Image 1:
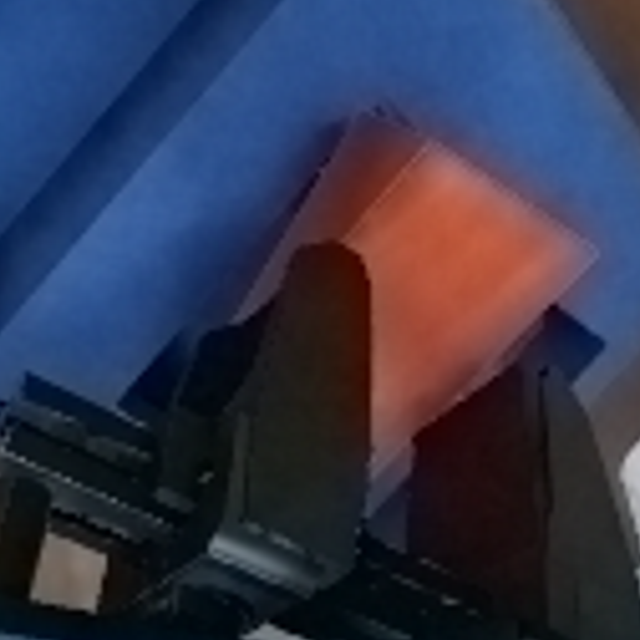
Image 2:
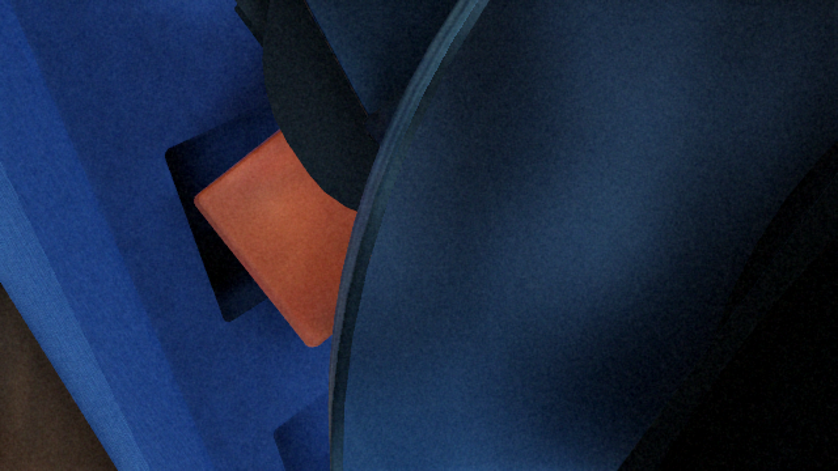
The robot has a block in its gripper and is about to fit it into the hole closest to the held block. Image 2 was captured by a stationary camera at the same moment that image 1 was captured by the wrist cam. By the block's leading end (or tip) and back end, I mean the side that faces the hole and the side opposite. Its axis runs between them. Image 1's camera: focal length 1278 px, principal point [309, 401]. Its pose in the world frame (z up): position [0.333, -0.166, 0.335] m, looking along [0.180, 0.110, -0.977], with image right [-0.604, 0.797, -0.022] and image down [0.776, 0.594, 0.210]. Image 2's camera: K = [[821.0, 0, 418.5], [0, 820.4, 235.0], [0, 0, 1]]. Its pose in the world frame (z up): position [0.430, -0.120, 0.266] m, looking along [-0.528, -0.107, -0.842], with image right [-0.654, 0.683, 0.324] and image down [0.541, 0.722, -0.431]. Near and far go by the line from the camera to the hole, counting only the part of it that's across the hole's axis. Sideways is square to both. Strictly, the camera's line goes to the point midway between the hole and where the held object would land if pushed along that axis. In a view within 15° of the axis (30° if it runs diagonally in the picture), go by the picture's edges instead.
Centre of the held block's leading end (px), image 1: [335, 329]
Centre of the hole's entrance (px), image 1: [304, 302]
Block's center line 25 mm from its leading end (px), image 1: [393, 388]
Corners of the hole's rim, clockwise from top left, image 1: [384, 93], [482, 203], [235, 480], [110, 409]
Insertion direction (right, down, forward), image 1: [-0.52, -0.55, 0.65]
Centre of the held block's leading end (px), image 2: [365, 172]
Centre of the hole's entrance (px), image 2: [334, 166]
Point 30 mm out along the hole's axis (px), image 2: [458, 187]
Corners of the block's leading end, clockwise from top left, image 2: [186, 202], [413, 22], [501, 148], [309, 350]
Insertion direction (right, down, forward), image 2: [-0.70, -0.16, 0.70]
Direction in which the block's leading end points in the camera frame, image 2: [-0.57, 0.19, 0.80]
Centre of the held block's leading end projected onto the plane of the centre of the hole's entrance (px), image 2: [335, 166]
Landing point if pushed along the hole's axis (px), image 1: [306, 301]

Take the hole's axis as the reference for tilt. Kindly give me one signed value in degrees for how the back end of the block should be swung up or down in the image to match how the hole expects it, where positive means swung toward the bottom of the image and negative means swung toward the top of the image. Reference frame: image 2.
+20°

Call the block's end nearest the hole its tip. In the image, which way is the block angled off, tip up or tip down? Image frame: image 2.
Tip down

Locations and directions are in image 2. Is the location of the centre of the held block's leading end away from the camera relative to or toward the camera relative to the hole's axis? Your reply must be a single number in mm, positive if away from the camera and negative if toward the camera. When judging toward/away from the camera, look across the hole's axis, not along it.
0

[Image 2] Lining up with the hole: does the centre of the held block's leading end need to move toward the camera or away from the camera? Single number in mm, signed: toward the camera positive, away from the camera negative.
0

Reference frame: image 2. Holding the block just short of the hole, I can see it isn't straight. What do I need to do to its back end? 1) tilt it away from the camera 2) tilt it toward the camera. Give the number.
1

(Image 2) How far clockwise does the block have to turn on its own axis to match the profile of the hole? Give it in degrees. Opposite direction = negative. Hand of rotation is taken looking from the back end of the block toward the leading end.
10

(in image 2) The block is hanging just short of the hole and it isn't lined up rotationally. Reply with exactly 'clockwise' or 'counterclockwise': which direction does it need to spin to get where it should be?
clockwise
